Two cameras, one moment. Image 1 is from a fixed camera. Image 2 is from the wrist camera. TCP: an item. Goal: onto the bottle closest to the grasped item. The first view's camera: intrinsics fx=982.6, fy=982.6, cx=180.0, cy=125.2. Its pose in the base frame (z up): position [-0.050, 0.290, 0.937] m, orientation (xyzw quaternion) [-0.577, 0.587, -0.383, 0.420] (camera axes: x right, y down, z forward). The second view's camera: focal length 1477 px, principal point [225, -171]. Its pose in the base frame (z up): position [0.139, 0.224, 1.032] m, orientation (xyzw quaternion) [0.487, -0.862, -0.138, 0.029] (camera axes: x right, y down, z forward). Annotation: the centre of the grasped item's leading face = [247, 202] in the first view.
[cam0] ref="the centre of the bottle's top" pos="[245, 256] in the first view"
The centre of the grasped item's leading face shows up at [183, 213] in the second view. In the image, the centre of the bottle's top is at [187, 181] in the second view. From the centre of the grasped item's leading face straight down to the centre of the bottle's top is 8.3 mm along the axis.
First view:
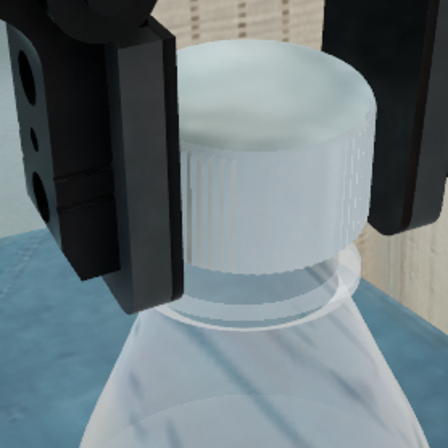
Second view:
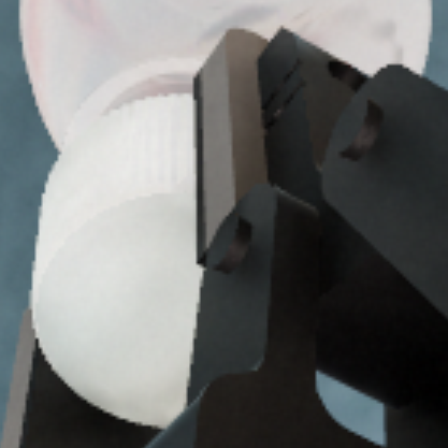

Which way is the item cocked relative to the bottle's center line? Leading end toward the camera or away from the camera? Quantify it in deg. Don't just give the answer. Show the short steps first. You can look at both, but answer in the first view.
If it were straight, the item would be seen about 65° from end-on
It's seen about 56° from end-on
Its rear end leans 65 - 56 = 9° toward the camera, so its leading end points away from the camera
=> Away, 9 degrees

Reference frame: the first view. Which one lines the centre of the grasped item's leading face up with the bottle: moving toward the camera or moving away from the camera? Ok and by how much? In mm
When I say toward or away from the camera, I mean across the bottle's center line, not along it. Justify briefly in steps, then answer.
The first view: leading end at [247, 202], bottle at [245, 256]
The second view: leading end at [183, 213], bottle at [187, 181]
Let g be the gap along the axis, d the offset away from the first view's camera, and s the offset to the right in the first view
s ≈ 0.6 mm
In the first view it looks 7.4 mm out along the axis: 0.88 g + 0.48 d = 7.4
In the second view it looks 3.7 mm out along the axis: 0.49 g - 0.65 d - 0.58 s = 3.7
Solving: g = 8.4 mm, d = 0.1 mm
=> Toward, 0.1 mm

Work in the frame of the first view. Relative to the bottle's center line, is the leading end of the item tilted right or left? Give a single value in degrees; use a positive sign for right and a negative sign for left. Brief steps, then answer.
Leading end at [247, 202]
10 mm back along its center line: [249, 139]
If it were straight, that would be at [245, 134]
The difference has a component of 3.1 px right
At about 7.5 px/mm, that's 3.1 / 7.5 = 0.4 mm
Its rear end leans asin(0.4 / 10) = 2° that way, so its leading end points left
=> -2
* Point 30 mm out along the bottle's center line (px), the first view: [239, 51]
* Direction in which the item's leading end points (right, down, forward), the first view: [0.02, 0.87, 0.49]
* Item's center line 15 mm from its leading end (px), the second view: [183, 299]
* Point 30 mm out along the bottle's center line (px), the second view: [155, 326]
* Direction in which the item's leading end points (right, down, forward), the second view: [-0.03, -0.37, 0.93]
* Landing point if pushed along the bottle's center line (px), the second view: [190, 178]
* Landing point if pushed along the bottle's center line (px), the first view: [249, 255]

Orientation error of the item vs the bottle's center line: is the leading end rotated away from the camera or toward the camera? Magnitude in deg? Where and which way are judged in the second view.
Toward, 5 degrees

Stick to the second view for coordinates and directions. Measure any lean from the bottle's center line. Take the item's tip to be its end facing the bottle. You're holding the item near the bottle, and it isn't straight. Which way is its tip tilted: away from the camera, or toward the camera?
toward
